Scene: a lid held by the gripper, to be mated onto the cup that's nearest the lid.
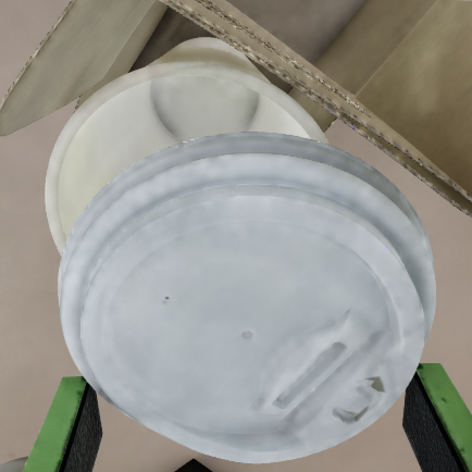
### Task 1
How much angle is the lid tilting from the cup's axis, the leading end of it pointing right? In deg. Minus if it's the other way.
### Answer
-1
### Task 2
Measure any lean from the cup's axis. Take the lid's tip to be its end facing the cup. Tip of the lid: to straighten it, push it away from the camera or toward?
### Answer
Away
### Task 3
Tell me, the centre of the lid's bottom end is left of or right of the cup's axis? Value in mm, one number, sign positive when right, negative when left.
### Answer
13.4
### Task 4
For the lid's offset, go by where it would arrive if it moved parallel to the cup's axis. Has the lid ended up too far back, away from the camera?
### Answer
Yes
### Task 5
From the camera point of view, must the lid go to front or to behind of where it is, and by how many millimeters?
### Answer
To front, 9.3 mm
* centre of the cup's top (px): (195, 216)
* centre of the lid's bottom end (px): (244, 306)
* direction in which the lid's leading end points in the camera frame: [0.00, -0.52, 0.85]
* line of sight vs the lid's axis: 40 deg
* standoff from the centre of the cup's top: 33.1 mm
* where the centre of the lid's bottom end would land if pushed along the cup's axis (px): (239, 243)
